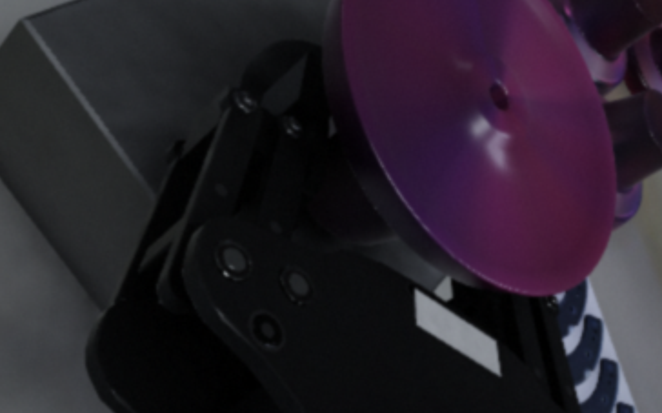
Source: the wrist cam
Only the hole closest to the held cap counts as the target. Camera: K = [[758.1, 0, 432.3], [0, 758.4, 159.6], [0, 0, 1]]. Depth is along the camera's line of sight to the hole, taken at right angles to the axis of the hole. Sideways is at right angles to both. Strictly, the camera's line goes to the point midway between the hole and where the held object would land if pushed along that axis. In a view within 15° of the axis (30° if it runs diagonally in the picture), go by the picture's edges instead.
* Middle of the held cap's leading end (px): [352, 171]
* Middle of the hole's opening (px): [318, 121]
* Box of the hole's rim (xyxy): [239, 40, 387, 206]
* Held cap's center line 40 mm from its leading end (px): [477, 108]
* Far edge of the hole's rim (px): [371, 93]
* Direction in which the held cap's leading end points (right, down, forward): [-0.70, 0.33, 0.64]
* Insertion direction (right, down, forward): [-0.68, 0.33, 0.65]
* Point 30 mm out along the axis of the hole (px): [393, 74]
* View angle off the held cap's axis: 44.7°
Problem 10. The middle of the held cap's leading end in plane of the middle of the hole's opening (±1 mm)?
No
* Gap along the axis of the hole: 16.0 mm
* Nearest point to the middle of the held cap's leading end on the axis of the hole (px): [356, 97]
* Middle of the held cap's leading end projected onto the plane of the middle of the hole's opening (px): [313, 191]
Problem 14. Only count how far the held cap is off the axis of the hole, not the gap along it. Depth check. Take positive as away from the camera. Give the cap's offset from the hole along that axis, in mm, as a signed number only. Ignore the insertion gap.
-13.8
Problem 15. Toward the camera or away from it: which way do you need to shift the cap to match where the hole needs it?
Away
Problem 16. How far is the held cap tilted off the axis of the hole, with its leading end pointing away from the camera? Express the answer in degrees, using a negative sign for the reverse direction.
-0.9
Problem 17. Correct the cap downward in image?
No
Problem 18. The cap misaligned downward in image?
Yes
